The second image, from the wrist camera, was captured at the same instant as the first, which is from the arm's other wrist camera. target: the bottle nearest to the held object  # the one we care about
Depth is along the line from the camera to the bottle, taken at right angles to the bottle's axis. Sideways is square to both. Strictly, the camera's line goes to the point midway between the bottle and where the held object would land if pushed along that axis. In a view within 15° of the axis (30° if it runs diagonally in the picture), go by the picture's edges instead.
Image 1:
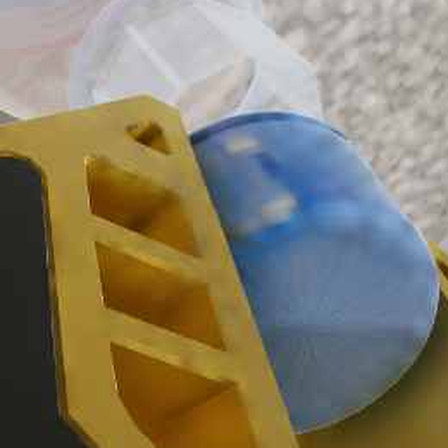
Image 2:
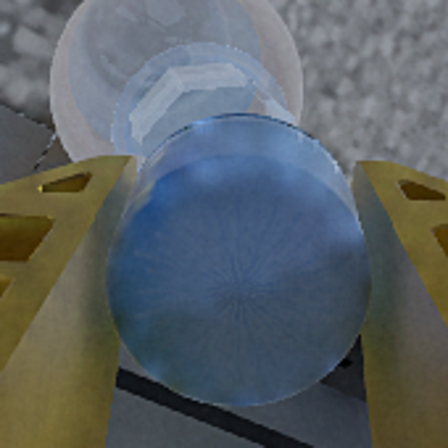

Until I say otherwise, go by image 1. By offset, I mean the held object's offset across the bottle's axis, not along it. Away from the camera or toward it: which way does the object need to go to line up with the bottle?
toward

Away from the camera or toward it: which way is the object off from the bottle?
away

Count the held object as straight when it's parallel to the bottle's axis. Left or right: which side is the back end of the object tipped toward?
Left

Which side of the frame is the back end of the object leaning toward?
Left

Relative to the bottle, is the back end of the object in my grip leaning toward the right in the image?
No

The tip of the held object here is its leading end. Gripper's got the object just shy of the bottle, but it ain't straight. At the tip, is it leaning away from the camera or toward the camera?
Away

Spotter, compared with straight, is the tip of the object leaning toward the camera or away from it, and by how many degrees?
Away from the camera, 10°

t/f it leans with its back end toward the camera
true

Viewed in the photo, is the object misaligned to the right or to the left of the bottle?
Left

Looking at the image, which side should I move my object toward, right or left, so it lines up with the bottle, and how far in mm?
Right, 5.6 mm
